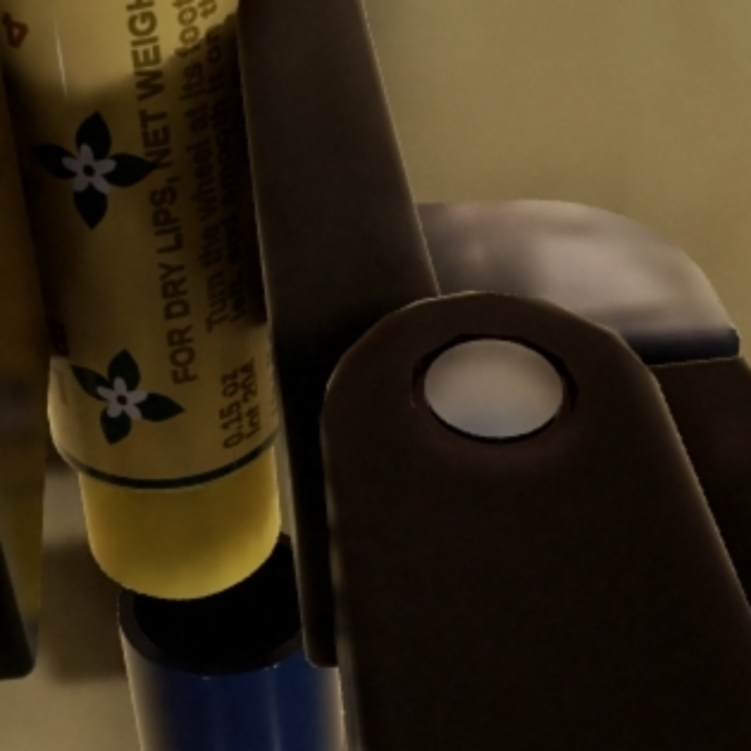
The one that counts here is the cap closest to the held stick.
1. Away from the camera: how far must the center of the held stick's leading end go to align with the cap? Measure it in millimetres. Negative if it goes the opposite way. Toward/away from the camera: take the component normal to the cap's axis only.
2
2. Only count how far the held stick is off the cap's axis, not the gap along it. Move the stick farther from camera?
Yes
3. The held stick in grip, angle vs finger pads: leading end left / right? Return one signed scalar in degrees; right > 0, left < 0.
-1
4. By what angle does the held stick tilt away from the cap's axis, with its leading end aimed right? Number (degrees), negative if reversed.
-1
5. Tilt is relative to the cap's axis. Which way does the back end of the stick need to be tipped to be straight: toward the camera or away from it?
The back end needs to be tipped away from the camera.
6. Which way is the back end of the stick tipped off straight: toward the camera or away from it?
The back end is tipped toward the camera.
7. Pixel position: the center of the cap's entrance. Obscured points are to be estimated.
[223, 594]
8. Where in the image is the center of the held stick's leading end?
[186, 541]
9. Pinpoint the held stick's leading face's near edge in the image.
[195, 613]
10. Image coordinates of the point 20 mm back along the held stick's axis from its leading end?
[156, 307]
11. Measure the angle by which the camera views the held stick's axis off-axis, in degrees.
46
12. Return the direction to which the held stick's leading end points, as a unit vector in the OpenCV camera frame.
[0.11, 0.90, 0.43]
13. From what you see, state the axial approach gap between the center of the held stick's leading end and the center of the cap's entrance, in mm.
7
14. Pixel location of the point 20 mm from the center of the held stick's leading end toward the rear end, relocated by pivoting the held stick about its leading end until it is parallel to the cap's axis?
[152, 297]
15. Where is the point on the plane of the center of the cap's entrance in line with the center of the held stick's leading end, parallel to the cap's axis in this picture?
[196, 614]
